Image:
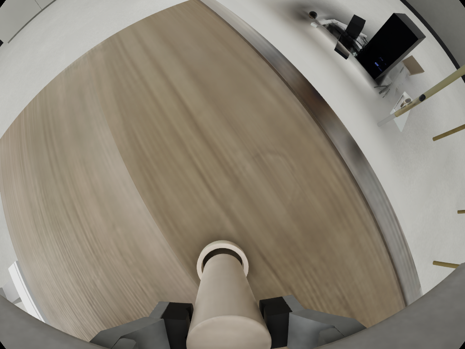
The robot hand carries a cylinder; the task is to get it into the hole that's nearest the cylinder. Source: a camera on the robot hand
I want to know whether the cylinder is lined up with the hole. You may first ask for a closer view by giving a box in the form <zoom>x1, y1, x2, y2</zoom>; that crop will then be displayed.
<zoom>180, 199, 330, 349</zoom>
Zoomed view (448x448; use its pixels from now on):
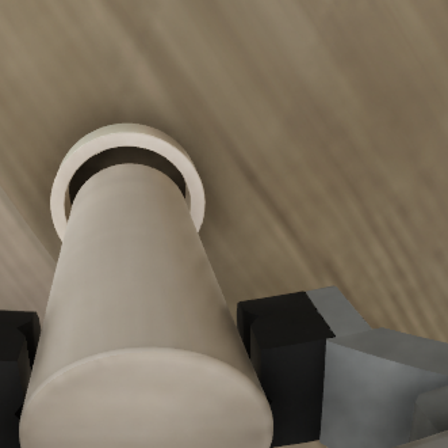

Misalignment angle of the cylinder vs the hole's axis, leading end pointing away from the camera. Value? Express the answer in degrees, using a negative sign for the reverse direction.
-1

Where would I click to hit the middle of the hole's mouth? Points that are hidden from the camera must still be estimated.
[127, 206]

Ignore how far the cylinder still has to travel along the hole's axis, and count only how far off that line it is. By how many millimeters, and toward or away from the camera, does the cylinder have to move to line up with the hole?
2 mm toward the camera.

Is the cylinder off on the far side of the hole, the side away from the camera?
Yes

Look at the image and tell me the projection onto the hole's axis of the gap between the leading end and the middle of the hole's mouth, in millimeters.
4 mm

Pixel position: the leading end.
[129, 217]

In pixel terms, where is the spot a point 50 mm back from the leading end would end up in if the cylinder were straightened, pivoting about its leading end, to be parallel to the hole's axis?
[132, 305]

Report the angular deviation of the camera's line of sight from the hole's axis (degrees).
18 degrees

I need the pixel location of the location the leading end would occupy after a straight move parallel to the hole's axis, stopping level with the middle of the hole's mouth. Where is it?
[128, 212]

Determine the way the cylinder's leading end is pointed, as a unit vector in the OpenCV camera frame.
[-0.06, 0.15, 0.99]

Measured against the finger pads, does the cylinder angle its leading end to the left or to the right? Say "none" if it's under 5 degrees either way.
none
